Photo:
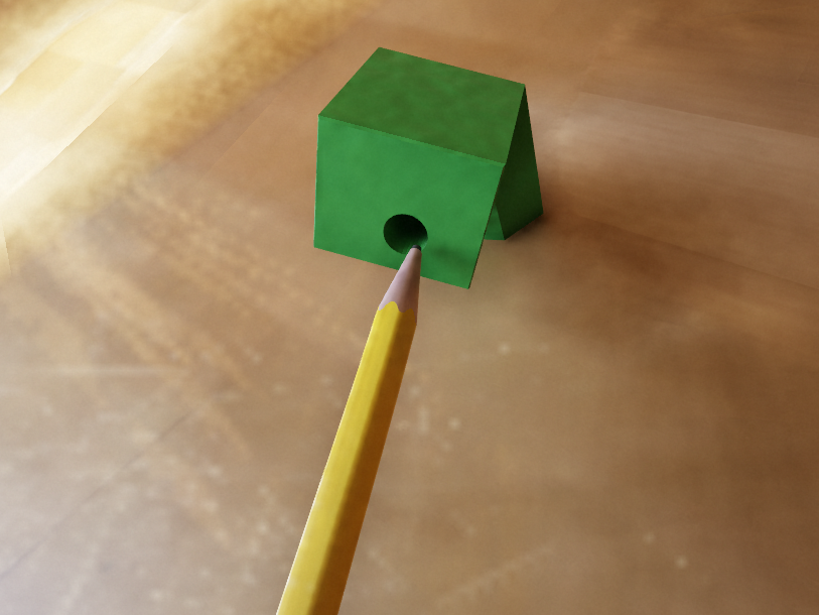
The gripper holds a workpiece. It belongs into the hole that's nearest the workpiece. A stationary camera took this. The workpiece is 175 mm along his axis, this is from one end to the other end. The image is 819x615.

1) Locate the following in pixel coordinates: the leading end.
(417, 246)
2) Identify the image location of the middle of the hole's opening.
(405, 235)
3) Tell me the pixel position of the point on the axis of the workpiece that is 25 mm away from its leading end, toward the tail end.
(382, 363)
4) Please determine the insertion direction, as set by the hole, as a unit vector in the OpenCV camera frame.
[0.21, -0.65, 0.73]
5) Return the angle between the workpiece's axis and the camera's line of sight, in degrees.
47
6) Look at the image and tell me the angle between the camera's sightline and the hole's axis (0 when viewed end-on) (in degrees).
36
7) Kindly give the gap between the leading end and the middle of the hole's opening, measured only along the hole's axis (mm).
2
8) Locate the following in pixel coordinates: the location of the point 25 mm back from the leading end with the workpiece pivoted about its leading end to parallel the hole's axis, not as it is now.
(379, 343)
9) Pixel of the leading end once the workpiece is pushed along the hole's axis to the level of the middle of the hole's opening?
(419, 241)
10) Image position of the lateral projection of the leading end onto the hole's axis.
(403, 240)
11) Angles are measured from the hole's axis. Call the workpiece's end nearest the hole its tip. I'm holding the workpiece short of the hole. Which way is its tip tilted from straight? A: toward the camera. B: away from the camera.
A
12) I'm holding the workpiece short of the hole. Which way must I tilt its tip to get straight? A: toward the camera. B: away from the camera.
B
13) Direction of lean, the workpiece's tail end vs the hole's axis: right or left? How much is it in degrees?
4° right
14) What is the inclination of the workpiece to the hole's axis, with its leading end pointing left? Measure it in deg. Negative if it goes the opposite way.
4
